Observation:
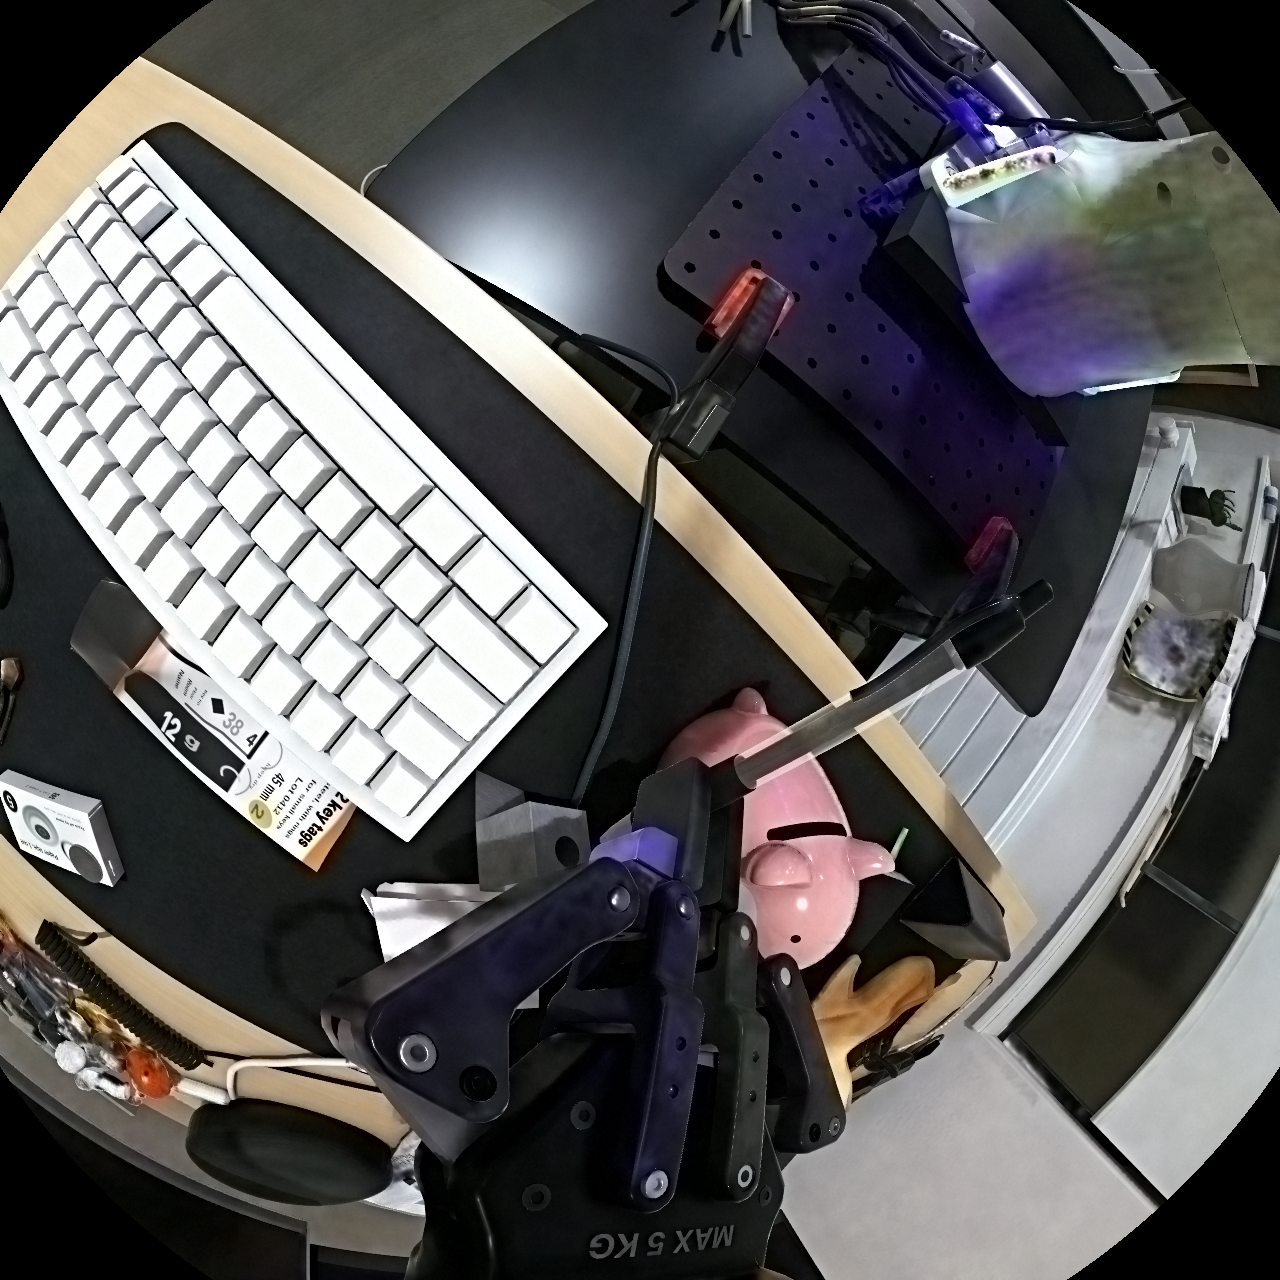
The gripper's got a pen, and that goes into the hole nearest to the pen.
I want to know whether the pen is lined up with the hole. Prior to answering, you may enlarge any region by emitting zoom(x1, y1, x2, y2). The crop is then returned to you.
zoom(530, 780, 650, 900)
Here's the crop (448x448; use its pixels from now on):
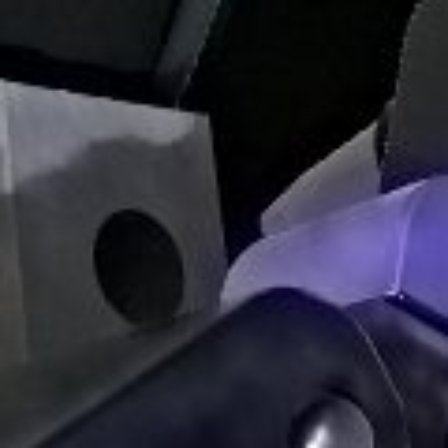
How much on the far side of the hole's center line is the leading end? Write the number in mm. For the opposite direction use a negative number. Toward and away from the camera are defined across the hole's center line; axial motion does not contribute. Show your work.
Leading end at (276, 228), hole at (139, 267)
Gap along the axis ≈ 14.6 mm
Pushed straight in, it lands at (158, 264)
Its miss has a component of 18.5 px farther from the camera
Scale that way ≈ 7.87 px/mm
Offset = 18.5 / 7.87 = 2.4 mm
=> +2.4
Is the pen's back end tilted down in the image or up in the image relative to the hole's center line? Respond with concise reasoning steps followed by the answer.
Leading end at (276, 228)
10 mm back along its center line: (358, 191)
If it were straight, that would be at (364, 200)
The difference has a component of 10.4 px up in the image
At about 12.04 px/mm, that's 10.4 / 12.04 = 0.9 mm
Its back end leans asin(0.9 / 10) = 5° that way, so its leading end points down in the image
=> up
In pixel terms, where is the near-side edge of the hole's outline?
(97, 280)
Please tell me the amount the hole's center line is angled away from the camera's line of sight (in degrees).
45°
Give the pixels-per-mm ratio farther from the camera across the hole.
7.9
